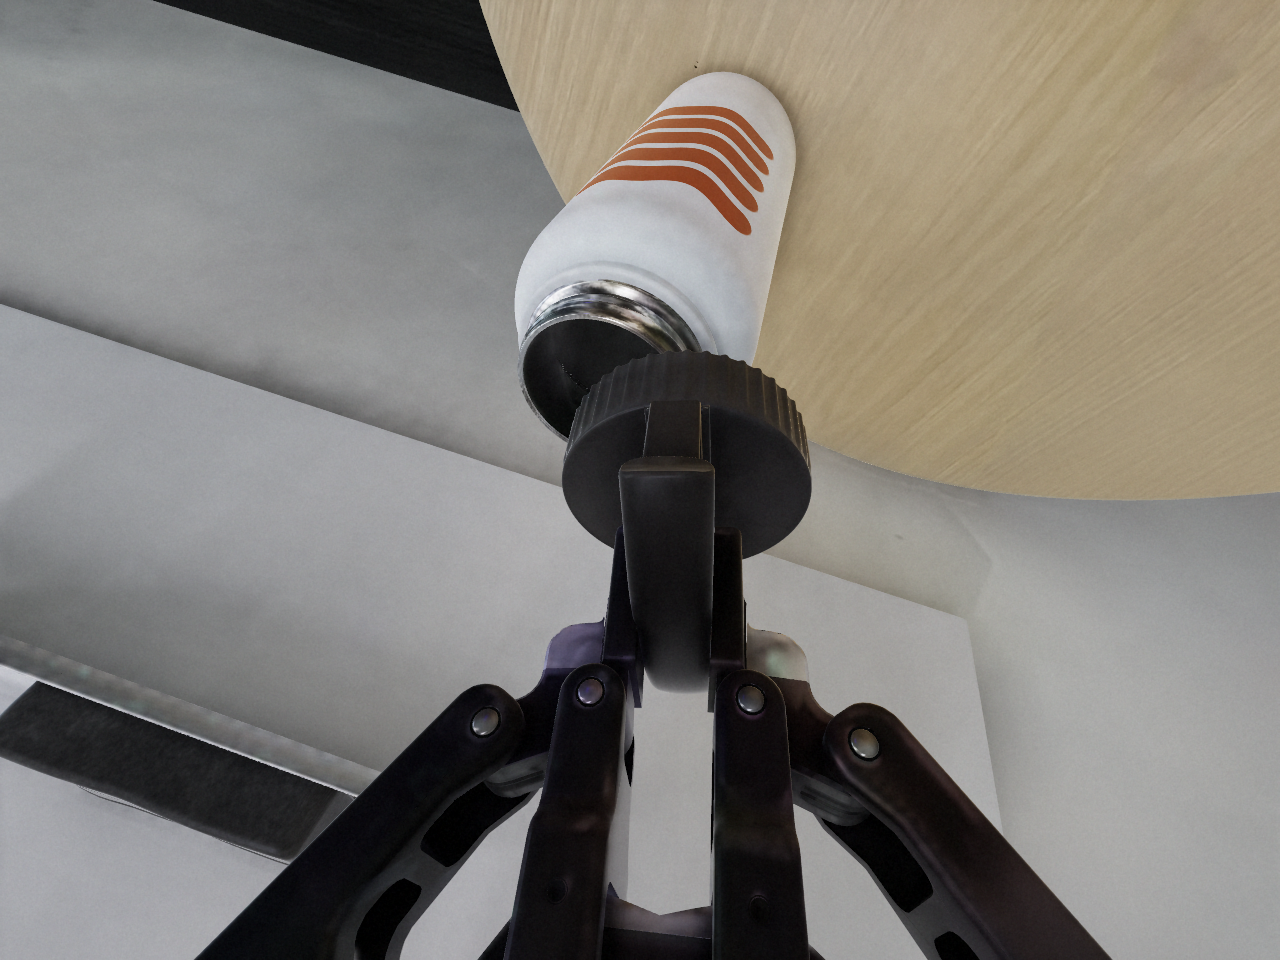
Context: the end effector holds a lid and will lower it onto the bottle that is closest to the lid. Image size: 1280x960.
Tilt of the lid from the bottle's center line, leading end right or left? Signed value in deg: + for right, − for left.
-9
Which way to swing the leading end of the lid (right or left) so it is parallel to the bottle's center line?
right
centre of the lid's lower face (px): (686, 447)
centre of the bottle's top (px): (600, 395)
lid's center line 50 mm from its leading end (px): (678, 594)
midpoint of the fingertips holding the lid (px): (680, 550)
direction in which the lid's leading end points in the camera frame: [0.09, -0.74, 0.67]
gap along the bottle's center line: 13.0 mm
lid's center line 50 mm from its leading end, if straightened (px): (643, 588)
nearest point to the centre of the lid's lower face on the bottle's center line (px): (587, 421)
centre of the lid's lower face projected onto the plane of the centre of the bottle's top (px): (694, 419)
